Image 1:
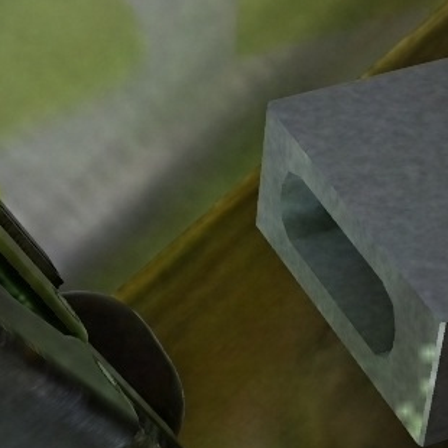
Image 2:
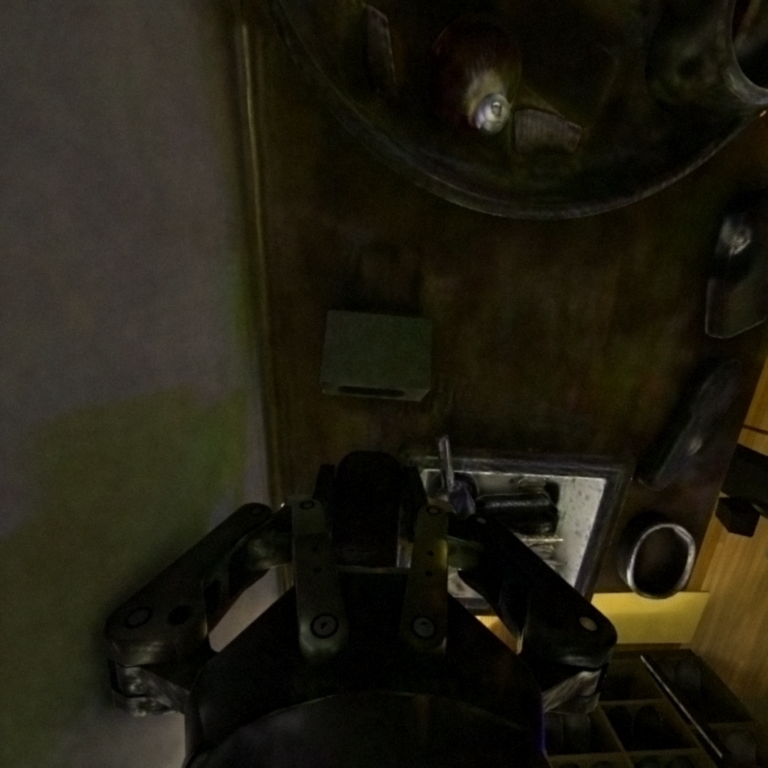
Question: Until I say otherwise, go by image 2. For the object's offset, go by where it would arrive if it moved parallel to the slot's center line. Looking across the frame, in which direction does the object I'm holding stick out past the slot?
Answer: To the right.
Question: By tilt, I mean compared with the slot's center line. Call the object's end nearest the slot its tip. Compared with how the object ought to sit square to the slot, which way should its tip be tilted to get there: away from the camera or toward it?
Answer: Away from the camera
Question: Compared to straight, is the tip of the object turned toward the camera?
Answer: Yes
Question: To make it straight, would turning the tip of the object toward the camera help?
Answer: No
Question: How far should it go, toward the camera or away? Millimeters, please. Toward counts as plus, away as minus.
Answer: +6.6 mm
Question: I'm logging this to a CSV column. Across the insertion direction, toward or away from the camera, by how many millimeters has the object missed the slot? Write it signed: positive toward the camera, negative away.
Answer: -6.6
